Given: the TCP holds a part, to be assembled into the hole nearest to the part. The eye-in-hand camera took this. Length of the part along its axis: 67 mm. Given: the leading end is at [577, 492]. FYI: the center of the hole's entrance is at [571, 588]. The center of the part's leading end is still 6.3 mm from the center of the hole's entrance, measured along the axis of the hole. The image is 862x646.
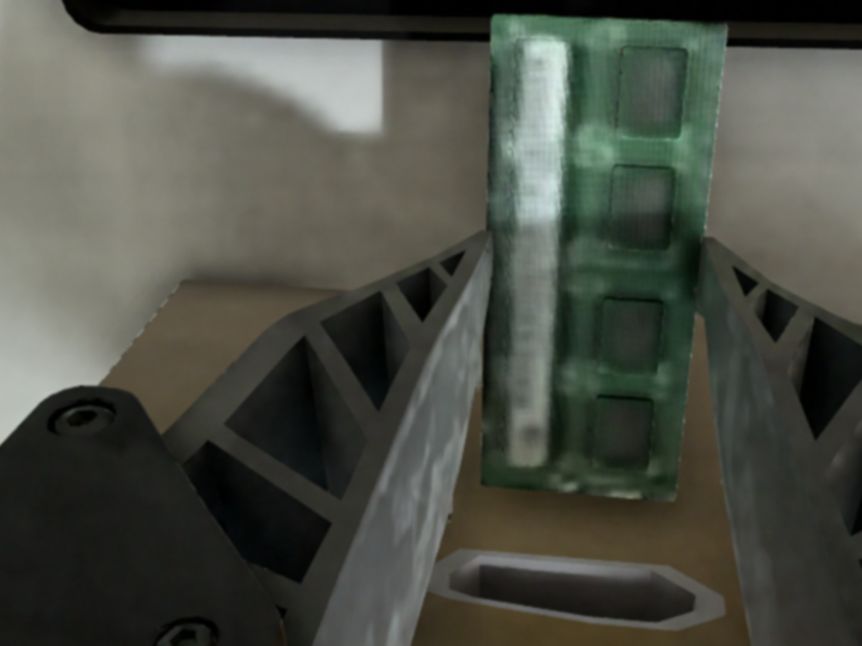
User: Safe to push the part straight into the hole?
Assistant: No. Swing the part's rear end 9° closer to the camera, pivoting on its leading end. Shift the part 12.2 mm closer to the camera. Then slide it straight in.
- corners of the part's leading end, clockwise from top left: [480, 483], [674, 498], [675, 502], [479, 486]
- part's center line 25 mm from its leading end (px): [587, 335]
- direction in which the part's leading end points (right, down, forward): [-0.03, 0.93, 0.36]
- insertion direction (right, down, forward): [-0.02, 0.87, 0.50]
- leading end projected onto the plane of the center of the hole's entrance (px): [574, 524]
